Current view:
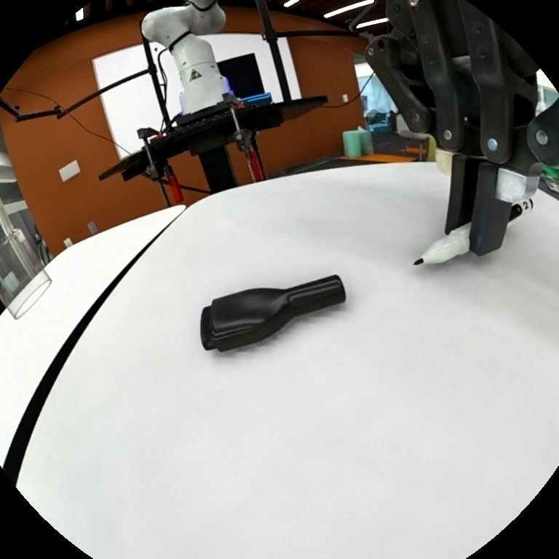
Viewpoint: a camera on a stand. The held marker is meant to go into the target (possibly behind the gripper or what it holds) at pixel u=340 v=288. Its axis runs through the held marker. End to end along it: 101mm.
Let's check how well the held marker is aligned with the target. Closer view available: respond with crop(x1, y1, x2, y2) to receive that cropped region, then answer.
crop(290, 190, 470, 370)
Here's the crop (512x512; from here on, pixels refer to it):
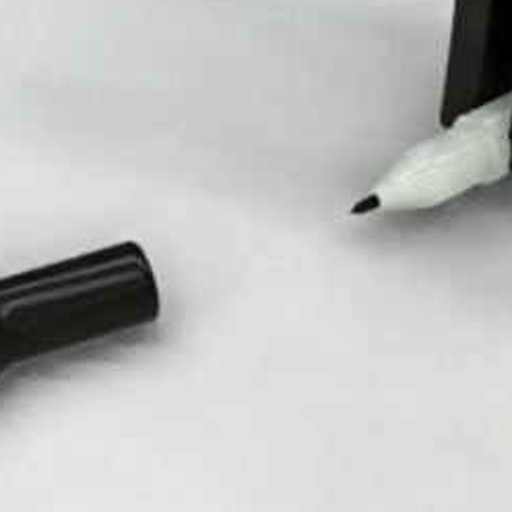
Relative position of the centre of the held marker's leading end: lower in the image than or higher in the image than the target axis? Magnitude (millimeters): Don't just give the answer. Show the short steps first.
Leading end at x=348, y=213, target at x=144, y=280
Gap along the axis ≈ 30.4 mm
Pushed straight in, it lands at x=144, y=281
Its miss has a component of 1.4 px down in the image
Scale that way ≈ 8.48 px/mm
Offset = 1.4 / 8.48 = 0.2 mm
Answer: Lower, 0.2 mm
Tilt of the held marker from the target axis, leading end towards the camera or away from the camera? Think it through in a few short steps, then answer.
Leading end at x=348, y=213
30 mm back along its center line: x=491, y=141
If it were straight, that would be at x=488, y=163
The difference has a component of 11.2 px towards the camera
At about 4.41 px/mm, that's 11.2 / 4.41 = 2.5 mm
Its back end leans asin(2.5 / 30) = 5° that way, so its leading end points away from the camera
Answer: Away
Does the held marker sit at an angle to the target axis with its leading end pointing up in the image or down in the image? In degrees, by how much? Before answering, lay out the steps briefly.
Leading end at x=348, y=213
30 mm back along its center line: x=491, y=141
If it were straight, that would be at x=488, y=163
The difference has a component of 19.7 px up in the image
At about 6.67 px/mm, that's 19.7 / 6.67 = 3.0 mm
Its back end leans asin(3.0 / 30) = 6° that way, so its leading end points down in the image
Answer: Down, 6 degrees
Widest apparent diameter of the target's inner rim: 72 px
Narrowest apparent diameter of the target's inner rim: 19 px
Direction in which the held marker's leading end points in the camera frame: [-0.92, 0.38, 0.04]
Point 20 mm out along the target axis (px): x=285, y=234
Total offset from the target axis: 0.2 mm
